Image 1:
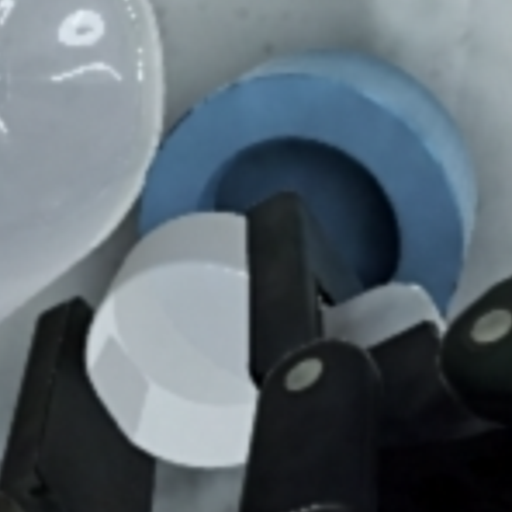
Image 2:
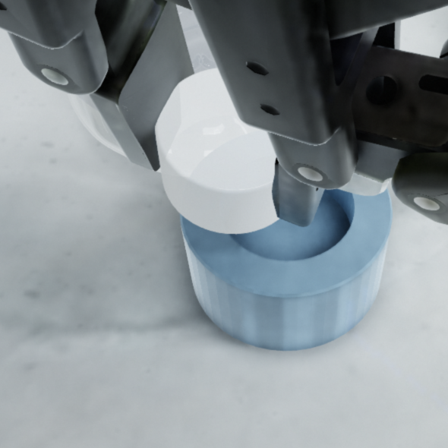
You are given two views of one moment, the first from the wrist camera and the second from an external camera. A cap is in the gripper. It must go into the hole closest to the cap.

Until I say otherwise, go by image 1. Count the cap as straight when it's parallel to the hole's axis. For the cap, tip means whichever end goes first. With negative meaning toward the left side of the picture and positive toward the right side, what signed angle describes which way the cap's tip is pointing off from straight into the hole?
-10°
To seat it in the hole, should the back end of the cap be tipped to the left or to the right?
left
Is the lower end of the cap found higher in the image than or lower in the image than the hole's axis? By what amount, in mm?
Lower, 8 mm
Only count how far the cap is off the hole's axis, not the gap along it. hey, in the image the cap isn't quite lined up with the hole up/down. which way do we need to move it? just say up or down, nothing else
up
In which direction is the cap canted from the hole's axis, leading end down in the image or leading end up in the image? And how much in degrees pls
Up, 3°
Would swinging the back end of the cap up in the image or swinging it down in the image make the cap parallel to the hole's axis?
Up
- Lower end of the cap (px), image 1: (217, 312)
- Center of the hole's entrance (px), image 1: (294, 241)
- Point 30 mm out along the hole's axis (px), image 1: (238, 316)
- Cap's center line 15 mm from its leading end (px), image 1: (202, 360)
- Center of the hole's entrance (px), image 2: (287, 204)
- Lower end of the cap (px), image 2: (232, 172)
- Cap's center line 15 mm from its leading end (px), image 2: (233, 134)
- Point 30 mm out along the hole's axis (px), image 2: (287, 111)
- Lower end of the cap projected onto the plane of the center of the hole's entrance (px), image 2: (235, 199)
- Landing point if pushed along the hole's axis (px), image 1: (235, 290)
